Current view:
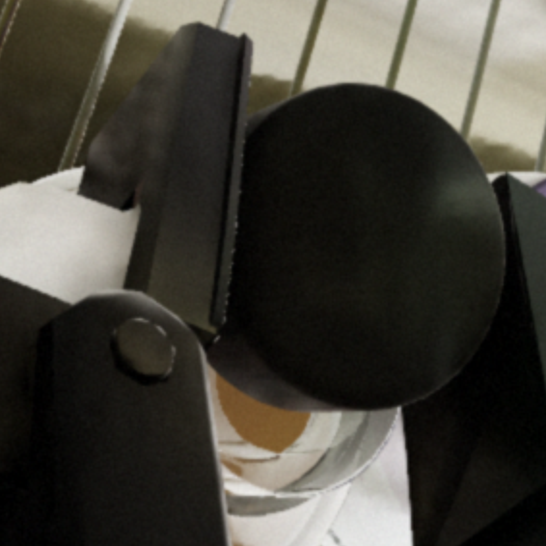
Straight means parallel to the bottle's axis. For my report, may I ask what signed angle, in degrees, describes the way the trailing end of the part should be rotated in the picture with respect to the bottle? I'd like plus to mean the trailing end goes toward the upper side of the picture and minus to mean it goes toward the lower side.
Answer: +1.8°

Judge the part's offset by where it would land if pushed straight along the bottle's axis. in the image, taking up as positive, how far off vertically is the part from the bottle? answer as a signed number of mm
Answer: +11.6 mm

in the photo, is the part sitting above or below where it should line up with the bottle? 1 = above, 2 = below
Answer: 1

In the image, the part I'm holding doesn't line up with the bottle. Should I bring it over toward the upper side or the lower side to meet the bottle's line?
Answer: lower

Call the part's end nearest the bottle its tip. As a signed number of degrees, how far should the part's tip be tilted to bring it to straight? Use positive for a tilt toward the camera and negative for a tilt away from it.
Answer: -2.7°

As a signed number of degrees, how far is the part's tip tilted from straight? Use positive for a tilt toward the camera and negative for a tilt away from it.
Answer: +2.7°

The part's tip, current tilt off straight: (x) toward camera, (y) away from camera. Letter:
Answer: x

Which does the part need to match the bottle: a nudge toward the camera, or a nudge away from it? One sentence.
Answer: It needs a nudge away from the camera.
